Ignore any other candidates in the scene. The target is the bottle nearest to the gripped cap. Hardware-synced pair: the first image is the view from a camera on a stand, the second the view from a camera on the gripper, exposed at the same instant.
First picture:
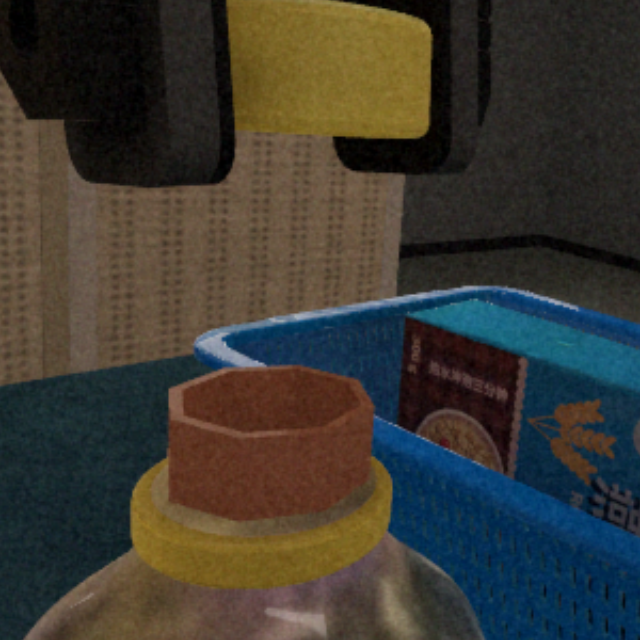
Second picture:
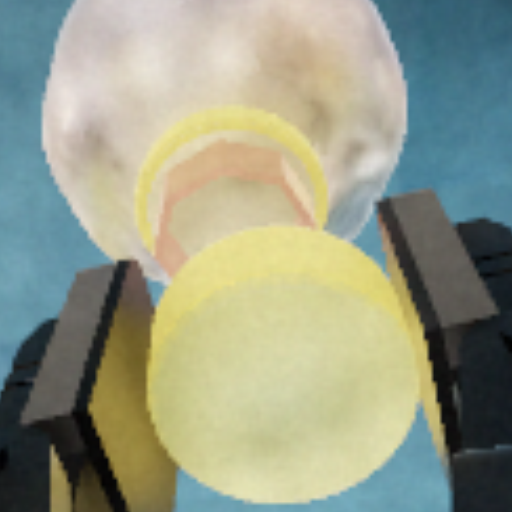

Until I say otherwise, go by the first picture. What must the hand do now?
Swing the gripped cap's rear end 2.4 deg right and 2.5 deg towards the camera, pivoting on its leading end. Move the gripped cap 2.1 mm left and 4.9 mm towards the camera. Then guide it straight on.
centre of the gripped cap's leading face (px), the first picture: (303, 131)
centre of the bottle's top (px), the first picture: (272, 397)
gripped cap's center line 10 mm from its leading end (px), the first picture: (303, 44)
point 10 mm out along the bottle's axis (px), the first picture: (275, 318)
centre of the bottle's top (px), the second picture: (234, 241)
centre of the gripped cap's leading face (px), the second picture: (278, 336)
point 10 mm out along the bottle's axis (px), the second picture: (237, 275)
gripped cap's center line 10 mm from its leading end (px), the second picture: (283, 382)
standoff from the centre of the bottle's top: 31.8 mm
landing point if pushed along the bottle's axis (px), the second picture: (260, 217)
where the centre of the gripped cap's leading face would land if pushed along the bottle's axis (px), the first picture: (291, 383)
